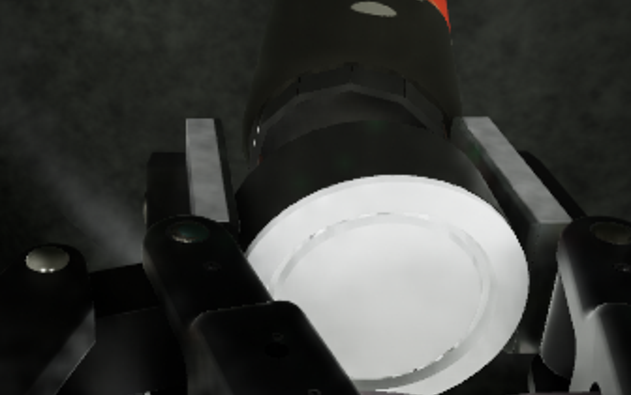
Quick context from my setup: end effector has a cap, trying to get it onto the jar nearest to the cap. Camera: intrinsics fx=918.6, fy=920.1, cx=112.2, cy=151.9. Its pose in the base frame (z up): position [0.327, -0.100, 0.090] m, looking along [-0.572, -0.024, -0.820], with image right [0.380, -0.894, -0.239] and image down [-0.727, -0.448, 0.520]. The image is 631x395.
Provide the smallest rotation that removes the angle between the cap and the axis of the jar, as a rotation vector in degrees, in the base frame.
[-11, -6, 0]
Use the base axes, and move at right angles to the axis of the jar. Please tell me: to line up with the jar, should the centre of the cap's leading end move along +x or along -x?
-x
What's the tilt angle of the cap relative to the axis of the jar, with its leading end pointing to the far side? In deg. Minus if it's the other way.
0
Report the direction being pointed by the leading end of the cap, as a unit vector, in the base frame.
[-0.11, 0.18, -0.98]
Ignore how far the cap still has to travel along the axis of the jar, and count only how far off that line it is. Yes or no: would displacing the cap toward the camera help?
No
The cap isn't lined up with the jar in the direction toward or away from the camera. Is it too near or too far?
Too near
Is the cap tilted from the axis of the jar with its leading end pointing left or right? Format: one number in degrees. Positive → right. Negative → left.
-12
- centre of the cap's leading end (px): [354, 235]
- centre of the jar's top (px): [348, 172]
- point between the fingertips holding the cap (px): [328, 166]
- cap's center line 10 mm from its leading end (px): [368, 275]
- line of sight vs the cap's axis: 38°
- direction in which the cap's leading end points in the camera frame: [0.03, -0.51, 0.86]
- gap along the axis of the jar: 0.023 m
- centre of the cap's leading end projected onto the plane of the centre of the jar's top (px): [357, 156]
